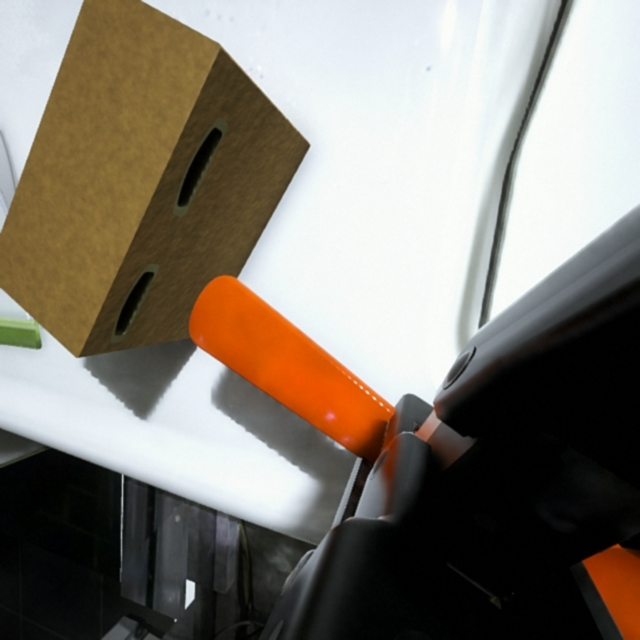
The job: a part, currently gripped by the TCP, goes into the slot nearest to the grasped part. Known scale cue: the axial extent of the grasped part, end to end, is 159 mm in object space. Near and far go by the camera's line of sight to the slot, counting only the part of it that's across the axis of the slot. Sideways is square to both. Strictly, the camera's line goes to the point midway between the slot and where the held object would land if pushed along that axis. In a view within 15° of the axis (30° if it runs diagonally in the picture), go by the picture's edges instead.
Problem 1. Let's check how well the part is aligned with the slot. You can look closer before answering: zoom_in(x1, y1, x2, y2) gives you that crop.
zoom_in(90, 120, 460, 490)
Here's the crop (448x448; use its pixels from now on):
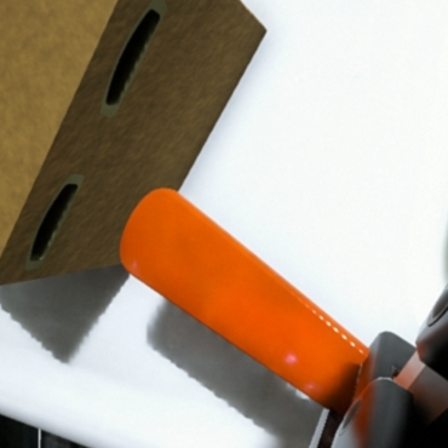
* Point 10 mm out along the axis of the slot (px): (78, 246)

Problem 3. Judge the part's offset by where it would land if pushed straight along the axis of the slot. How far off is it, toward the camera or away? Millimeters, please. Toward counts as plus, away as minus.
+6.7 mm
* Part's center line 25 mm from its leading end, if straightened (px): (212, 281)

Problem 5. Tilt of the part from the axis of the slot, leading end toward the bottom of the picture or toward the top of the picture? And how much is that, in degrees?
Down, 1°

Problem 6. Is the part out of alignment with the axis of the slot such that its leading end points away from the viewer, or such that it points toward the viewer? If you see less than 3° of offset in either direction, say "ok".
ok
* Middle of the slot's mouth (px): (51, 223)
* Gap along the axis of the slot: 19.5 mm
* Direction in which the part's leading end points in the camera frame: [-0.80, -0.56, 0.21]
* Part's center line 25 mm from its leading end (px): (214, 279)
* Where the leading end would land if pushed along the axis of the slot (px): (75, 173)
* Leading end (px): (132, 218)
